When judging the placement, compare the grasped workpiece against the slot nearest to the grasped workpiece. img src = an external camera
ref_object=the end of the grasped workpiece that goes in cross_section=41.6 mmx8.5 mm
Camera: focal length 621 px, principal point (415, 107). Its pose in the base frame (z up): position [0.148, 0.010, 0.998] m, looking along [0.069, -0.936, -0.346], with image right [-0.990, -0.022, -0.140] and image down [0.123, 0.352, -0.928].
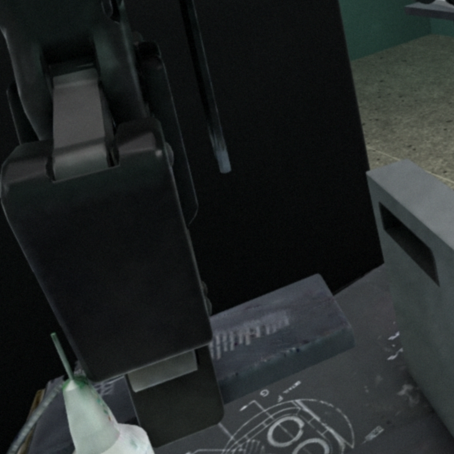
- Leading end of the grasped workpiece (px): (337, 305)
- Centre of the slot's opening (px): (405, 239)
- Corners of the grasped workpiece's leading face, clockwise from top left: (319, 270), (354, 323), (359, 345), (324, 289)
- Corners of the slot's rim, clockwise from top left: (379, 201), (431, 250), (437, 283), (385, 230)
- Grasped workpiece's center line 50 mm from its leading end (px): (190, 365)
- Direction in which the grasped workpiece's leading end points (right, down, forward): [0.90, -0.28, 0.35]
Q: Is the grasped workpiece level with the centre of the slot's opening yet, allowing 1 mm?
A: No
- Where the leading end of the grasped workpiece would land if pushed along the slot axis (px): (407, 277)
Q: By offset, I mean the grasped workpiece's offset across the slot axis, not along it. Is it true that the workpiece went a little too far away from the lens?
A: Yes
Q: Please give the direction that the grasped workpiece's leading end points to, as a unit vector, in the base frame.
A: [-0.90, -0.44, 0.01]
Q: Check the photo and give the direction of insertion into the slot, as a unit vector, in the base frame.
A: [-0.90, -0.44, 0.00]
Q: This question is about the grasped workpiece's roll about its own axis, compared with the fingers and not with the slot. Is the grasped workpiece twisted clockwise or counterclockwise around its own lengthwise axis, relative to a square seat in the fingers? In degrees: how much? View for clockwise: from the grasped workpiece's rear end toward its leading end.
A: Counterclockwise, 5.4°
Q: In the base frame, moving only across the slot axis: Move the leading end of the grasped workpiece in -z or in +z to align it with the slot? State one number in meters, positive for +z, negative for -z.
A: +0.0186
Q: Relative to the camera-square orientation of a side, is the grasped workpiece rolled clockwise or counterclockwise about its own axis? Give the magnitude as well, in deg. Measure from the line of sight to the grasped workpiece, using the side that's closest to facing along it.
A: Clockwise, 31.0°
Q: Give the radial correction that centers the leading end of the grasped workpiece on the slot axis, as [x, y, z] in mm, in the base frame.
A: [-2.1, 4.3, 18.6]
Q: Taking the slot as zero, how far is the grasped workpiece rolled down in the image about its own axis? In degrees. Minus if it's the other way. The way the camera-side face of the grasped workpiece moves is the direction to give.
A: -1.9
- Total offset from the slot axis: 0.0192 m
